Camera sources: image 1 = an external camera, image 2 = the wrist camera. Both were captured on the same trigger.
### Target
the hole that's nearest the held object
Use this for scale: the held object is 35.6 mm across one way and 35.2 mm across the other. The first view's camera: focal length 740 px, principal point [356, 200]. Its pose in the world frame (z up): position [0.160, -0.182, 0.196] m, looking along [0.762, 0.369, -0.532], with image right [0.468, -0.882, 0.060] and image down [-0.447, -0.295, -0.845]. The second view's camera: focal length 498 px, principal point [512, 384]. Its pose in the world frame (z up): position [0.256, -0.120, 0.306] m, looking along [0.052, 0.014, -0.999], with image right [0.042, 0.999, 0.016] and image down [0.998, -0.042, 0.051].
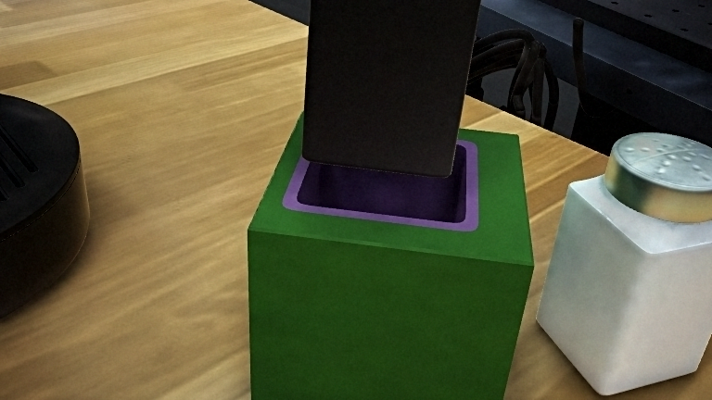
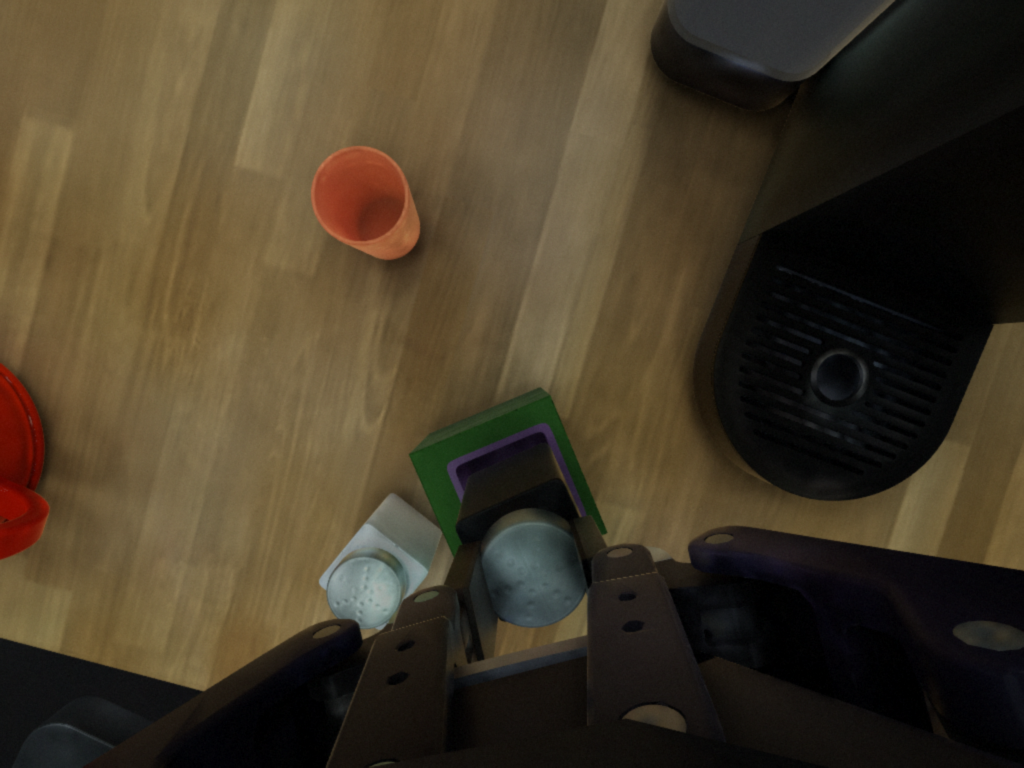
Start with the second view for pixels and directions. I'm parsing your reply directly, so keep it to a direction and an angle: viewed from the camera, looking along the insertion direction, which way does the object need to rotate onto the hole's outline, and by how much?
clockwise 2°
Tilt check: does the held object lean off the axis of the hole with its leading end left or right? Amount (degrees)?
1° right
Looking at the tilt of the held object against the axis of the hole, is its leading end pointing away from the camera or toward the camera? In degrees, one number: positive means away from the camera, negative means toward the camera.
-3
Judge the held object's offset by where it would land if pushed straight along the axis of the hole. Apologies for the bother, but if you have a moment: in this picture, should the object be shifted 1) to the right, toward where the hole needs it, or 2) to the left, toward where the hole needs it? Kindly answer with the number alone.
2
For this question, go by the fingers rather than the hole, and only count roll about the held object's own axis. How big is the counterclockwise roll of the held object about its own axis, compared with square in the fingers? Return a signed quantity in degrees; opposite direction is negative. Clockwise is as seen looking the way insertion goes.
11
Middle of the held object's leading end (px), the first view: [380, 142]
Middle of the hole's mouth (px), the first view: [387, 172]
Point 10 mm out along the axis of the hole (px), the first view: [390, 137]
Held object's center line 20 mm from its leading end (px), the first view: [388, 66]
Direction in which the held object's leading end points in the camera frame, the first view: [-0.09, 0.86, 0.49]
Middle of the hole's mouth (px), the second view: [517, 492]
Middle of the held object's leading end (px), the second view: [524, 497]
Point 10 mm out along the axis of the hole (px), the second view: [517, 499]
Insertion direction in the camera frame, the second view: [-0.02, -0.05, 1.00]
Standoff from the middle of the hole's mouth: 7.9 mm
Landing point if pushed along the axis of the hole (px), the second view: [523, 491]
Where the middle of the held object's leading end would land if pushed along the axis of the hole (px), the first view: [377, 169]
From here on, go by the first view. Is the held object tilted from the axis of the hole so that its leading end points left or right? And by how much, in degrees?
1° left
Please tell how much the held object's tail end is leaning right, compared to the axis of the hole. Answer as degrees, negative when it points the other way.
1
